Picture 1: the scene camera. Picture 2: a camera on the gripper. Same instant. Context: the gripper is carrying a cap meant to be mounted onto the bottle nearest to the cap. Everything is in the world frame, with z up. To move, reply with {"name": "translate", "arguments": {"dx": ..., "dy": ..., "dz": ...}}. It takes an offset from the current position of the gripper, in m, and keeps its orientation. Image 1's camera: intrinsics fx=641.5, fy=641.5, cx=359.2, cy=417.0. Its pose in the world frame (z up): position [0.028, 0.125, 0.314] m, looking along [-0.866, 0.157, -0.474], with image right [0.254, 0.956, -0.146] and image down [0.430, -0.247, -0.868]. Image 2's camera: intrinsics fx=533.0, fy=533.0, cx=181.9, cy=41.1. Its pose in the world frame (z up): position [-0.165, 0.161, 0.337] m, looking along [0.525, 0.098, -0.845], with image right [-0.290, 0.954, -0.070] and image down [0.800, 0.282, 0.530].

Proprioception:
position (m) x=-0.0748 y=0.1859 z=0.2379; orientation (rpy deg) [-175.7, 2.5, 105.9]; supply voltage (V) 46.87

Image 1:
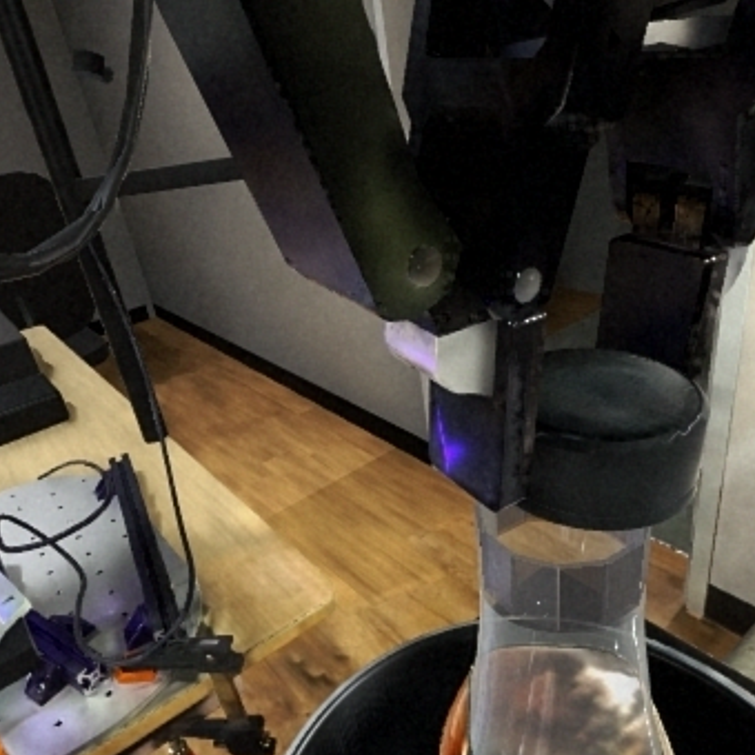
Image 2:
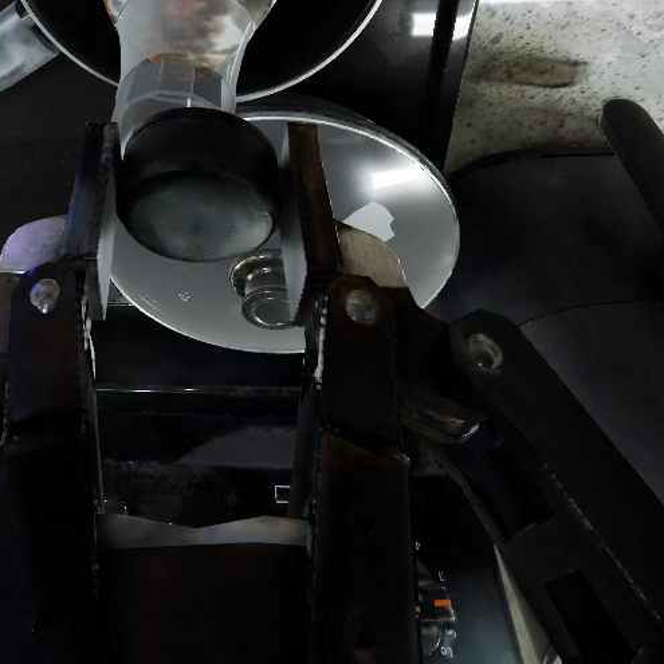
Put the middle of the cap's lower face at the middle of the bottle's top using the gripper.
{"name": "translate", "arguments": {"dx": 0.0023, "dy": -0.0078, "dz": -0.0060}}

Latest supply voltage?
46.87 V
